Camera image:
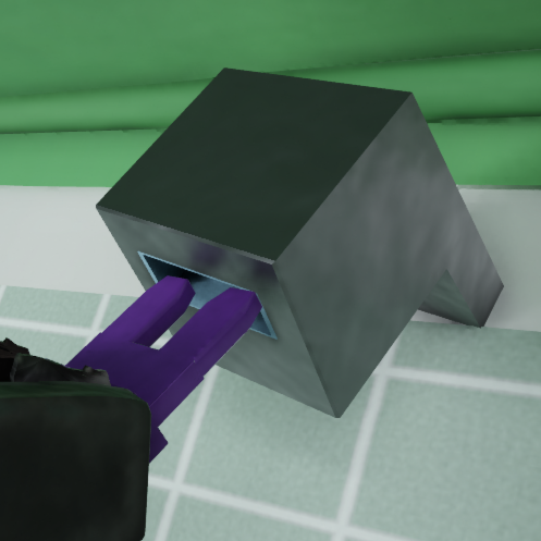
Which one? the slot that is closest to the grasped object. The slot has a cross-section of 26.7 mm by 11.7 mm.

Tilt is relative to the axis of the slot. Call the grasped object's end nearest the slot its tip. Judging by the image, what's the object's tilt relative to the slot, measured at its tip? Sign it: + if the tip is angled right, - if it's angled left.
5°
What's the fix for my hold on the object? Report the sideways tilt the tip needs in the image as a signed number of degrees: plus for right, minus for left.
-5°
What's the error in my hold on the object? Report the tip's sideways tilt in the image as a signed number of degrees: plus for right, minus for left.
5°
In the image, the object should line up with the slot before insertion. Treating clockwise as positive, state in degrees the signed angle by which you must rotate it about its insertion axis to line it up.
+12°
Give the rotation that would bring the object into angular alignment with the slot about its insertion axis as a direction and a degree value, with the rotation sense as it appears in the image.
clockwise 12 deg
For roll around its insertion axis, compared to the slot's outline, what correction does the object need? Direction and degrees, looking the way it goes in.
Clockwise 12°
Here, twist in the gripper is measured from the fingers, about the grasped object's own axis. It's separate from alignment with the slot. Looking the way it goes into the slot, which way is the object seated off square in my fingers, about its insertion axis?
Counterclockwise
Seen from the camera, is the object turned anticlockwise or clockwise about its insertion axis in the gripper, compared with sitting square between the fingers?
Anticlockwise
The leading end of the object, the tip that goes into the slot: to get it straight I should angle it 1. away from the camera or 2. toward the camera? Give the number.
2
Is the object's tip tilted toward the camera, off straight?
No.
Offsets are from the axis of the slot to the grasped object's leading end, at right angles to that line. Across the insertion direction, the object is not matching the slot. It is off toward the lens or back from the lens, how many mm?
Toward the lens, 10 mm.
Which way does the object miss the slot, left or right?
right
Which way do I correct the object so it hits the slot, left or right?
left
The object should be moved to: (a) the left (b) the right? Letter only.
a
